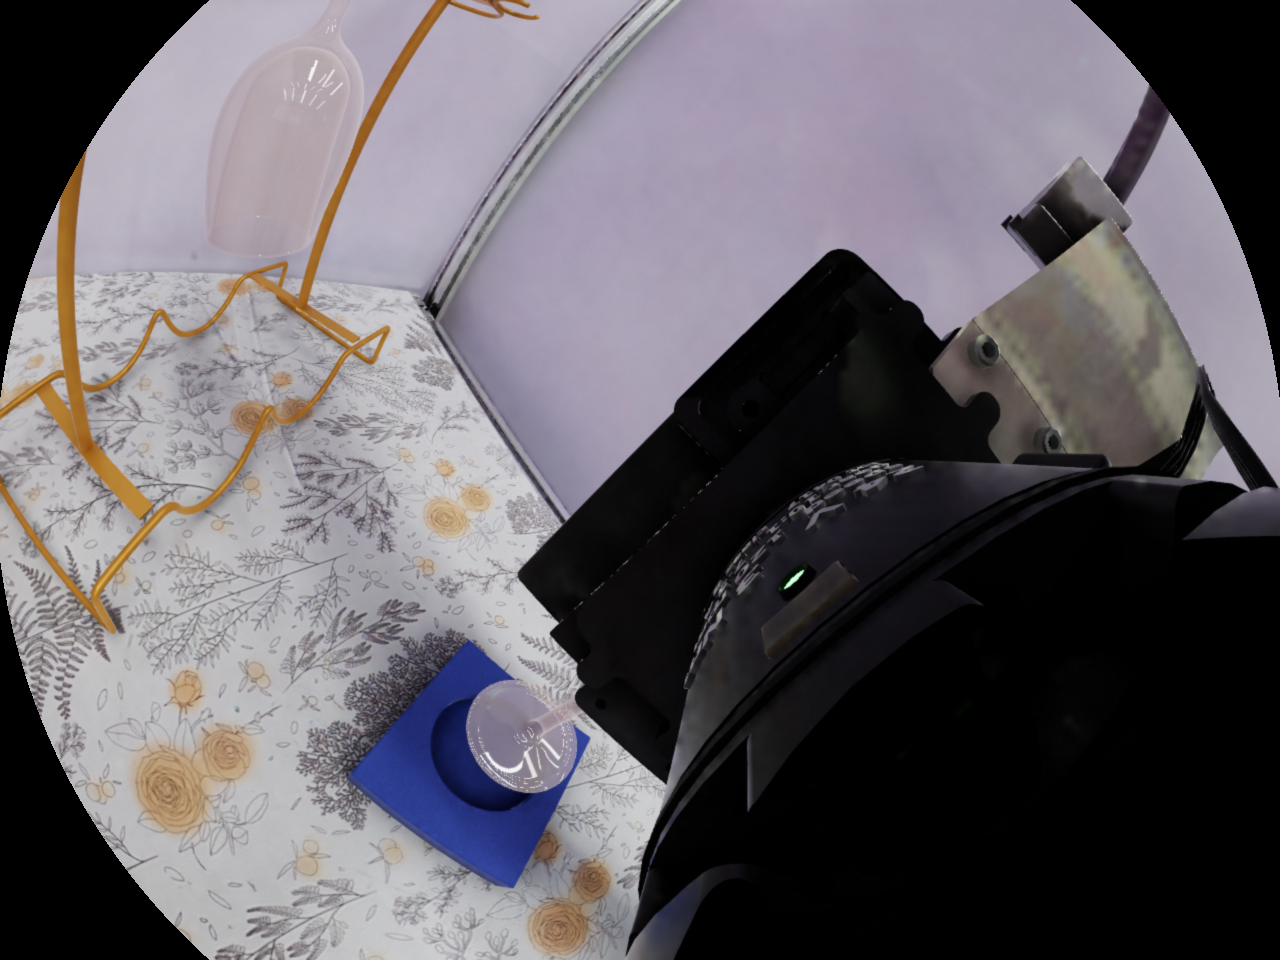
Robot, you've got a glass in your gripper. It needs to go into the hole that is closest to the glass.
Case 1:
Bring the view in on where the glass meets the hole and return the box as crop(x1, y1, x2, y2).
crop(330, 590, 640, 900)
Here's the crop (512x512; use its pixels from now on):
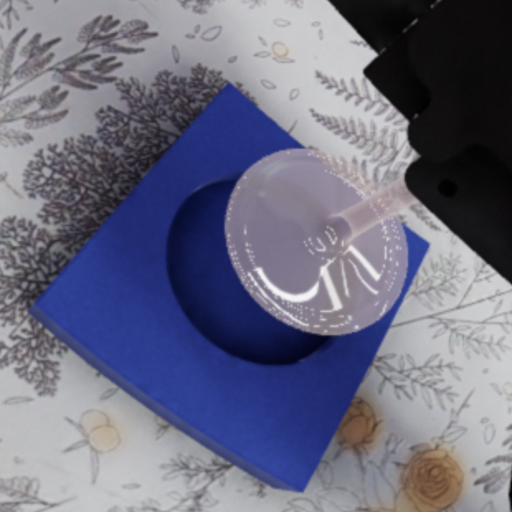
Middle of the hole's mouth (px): (266, 266)

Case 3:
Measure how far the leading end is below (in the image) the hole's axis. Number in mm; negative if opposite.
-13.7

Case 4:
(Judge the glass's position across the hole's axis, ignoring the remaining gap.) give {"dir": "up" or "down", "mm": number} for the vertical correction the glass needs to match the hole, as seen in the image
{"dir": "down", "mm": 13.7}
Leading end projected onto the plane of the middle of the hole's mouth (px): (311, 244)
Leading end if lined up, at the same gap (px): (272, 263)
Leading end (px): (318, 240)
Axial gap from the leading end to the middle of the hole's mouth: 6.1 mm
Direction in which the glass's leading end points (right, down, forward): [-0.61, 0.64, 0.46]
